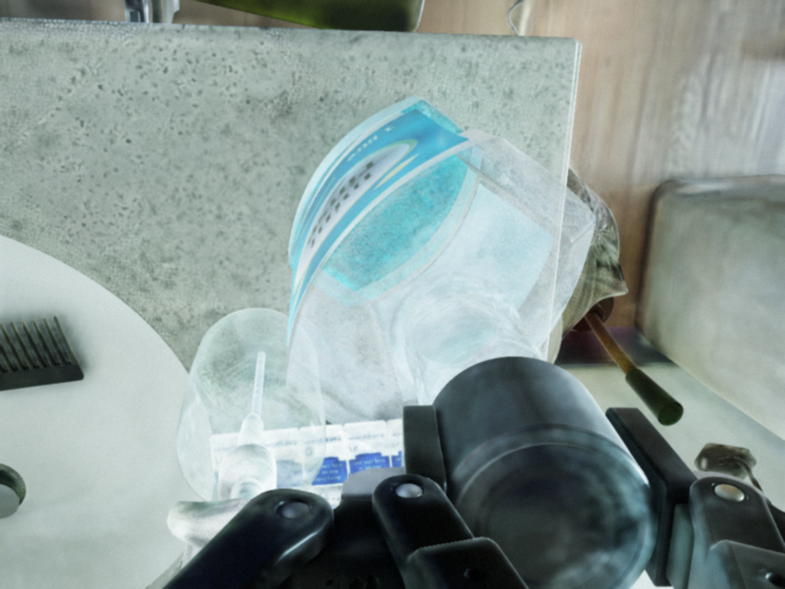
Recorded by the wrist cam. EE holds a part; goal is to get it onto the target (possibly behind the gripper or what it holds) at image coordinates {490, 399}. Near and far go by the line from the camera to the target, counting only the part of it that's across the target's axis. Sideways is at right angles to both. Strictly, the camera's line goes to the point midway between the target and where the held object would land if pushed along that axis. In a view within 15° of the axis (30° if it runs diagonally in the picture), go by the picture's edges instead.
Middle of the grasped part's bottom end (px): [512, 438]
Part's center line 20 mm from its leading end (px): [528, 476]
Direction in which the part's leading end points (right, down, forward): [0.00, -0.21, 0.98]
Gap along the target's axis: 20 mm
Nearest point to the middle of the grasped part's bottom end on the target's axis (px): [512, 439]
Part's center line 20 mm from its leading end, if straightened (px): [539, 487]
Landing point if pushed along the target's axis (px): [491, 398]
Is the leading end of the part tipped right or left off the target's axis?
Right
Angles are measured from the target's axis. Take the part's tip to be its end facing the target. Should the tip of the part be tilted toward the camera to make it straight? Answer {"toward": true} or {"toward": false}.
{"toward": true}
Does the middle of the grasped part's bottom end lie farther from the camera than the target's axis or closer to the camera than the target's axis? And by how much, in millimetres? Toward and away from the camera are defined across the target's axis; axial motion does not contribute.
0 mm
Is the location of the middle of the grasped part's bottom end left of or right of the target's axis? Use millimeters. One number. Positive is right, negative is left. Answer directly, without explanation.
0
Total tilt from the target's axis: 11°
